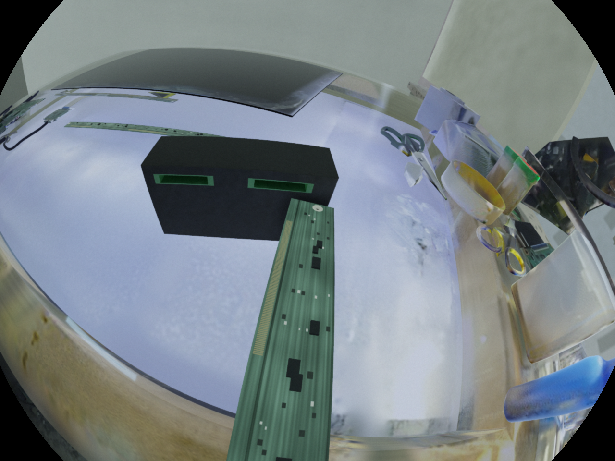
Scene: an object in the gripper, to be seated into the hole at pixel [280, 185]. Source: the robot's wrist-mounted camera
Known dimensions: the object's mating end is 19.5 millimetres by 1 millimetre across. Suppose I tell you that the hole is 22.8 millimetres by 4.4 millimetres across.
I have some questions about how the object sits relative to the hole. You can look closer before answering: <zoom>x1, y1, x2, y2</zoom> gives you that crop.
<zoom>200, 120, 420, 340</zoom>
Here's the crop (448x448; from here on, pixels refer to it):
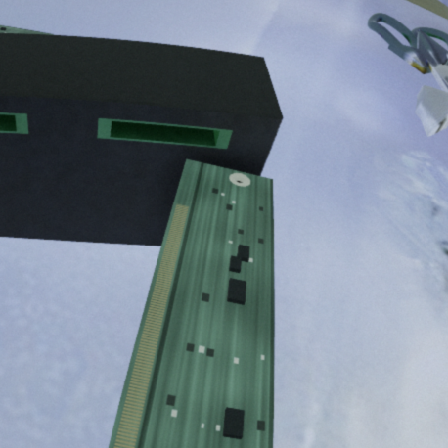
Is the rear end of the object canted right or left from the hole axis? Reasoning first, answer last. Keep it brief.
Leading end at (229, 170)
50 mm back along its center line: (204, 357)
If it were straight, that would be at (263, 395)
The difference has a component of 56.2 px left
At about 6.77 px/mm, that's 56.2 / 6.77 = 8.3 mm
Its rear end leans asin(8.3 / 50) = 10° that way, so its leading end points right
=> left
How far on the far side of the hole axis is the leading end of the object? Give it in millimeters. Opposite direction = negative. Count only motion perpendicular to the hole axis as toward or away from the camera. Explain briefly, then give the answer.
Leading end at (229, 170), hole at (164, 133)
Gap along the axis ≈ 3.6 mm
Pushed straight in, it lands at (227, 159)
Its miss has a component of 32.0 px farther from the camera
Scale that way ≈ 3.42 px/mm
Offset = 32.0 / 3.42 = 9.4 mm
=> 9.4
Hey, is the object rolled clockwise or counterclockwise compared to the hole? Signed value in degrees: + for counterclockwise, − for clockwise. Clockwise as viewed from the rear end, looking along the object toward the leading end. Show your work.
Across its leading end, its midline runs from (185, 160) to (272, 181)
Matched to the hole, that would run from (185, 161) to (272, 180)
So it's rolled about 0°
=> 0
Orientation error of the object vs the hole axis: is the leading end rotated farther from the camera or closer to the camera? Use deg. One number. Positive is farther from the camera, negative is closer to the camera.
15
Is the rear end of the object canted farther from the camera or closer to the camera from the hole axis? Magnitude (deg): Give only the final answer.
15 degrees closer
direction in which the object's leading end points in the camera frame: [0.08, -0.60, 0.80]
